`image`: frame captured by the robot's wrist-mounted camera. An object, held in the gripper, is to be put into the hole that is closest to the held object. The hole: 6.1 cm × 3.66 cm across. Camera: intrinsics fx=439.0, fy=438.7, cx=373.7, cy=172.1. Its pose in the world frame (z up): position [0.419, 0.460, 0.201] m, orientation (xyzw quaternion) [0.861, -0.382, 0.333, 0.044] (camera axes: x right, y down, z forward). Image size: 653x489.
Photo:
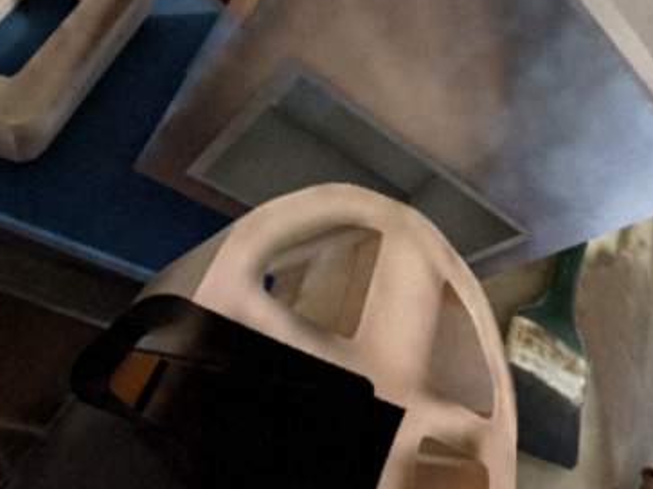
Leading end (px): (363, 240)
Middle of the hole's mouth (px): (367, 205)
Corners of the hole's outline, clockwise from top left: (299, 74), (522, 233), (406, 282), (200, 175)
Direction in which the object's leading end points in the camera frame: [0.24, -0.73, 0.64]
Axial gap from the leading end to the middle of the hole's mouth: 0.0093 m
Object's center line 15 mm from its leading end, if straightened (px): (355, 311)
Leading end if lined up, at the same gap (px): (363, 242)
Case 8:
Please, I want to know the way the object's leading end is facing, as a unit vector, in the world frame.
[0.96, 0.16, -0.22]
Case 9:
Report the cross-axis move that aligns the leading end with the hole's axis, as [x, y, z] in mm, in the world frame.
[0.0, -0.4, -0.4]
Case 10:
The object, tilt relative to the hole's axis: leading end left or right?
Right
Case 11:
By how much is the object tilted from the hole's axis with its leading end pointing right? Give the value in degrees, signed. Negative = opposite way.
9
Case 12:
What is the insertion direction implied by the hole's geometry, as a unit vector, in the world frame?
[0.91, 0.27, -0.33]
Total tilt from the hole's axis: 9 degrees
